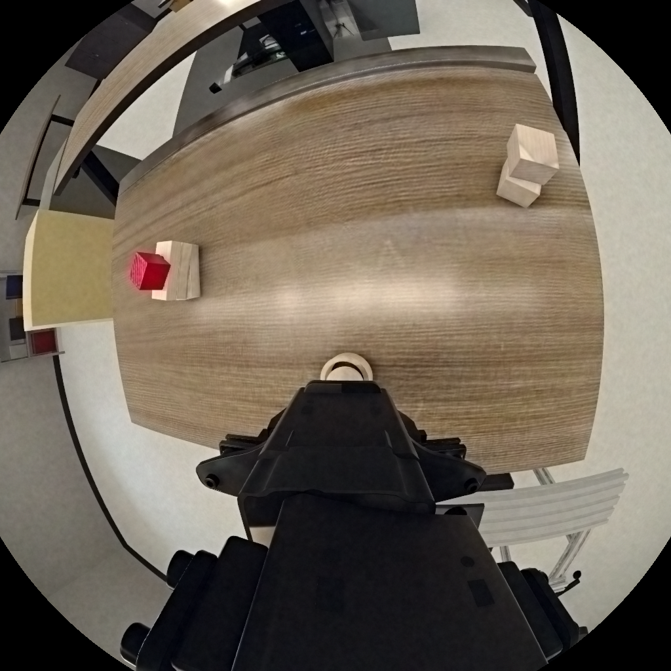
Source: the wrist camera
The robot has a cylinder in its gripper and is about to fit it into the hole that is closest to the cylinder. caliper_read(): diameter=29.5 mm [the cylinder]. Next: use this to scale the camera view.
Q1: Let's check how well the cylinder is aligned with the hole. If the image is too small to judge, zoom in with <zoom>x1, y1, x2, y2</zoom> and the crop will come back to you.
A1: <zoom>290, 340, 390, 440</zoom>
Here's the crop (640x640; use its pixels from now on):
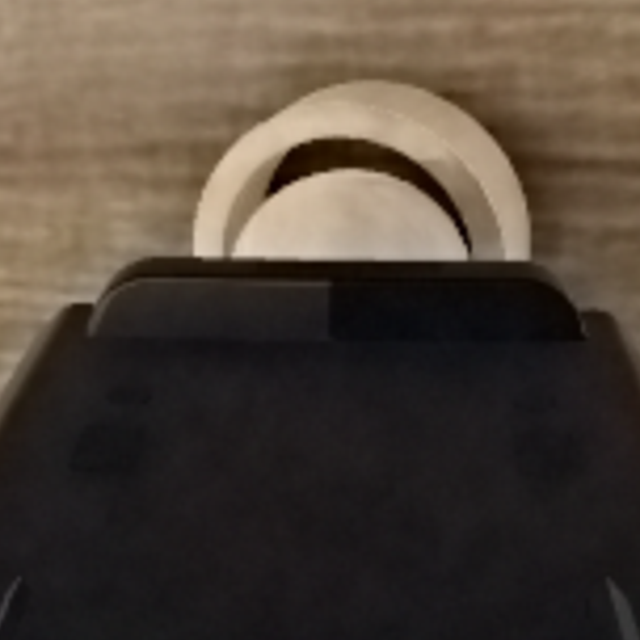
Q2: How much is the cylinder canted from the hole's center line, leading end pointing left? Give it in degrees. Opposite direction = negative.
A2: 16
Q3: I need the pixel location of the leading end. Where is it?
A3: (350, 287)
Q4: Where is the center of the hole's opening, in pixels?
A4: (345, 263)
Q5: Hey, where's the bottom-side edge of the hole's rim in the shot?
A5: (344, 386)
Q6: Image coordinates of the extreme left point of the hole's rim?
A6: (222, 252)
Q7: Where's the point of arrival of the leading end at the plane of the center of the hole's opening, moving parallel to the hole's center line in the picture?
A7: (366, 271)
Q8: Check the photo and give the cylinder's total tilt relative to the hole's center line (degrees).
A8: 16°
